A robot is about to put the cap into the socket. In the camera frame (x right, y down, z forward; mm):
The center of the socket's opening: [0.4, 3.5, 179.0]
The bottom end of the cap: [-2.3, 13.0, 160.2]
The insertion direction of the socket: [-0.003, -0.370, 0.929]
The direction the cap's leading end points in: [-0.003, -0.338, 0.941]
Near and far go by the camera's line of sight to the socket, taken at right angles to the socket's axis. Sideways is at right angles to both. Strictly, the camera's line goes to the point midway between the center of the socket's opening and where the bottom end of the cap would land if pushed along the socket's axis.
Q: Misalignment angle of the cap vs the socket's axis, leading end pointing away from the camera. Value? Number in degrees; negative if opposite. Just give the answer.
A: 1.9

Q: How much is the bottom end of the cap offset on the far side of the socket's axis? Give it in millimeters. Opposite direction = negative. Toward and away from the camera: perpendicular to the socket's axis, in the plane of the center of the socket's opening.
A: 1.9

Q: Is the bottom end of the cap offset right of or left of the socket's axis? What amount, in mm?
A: left, 2.7 mm
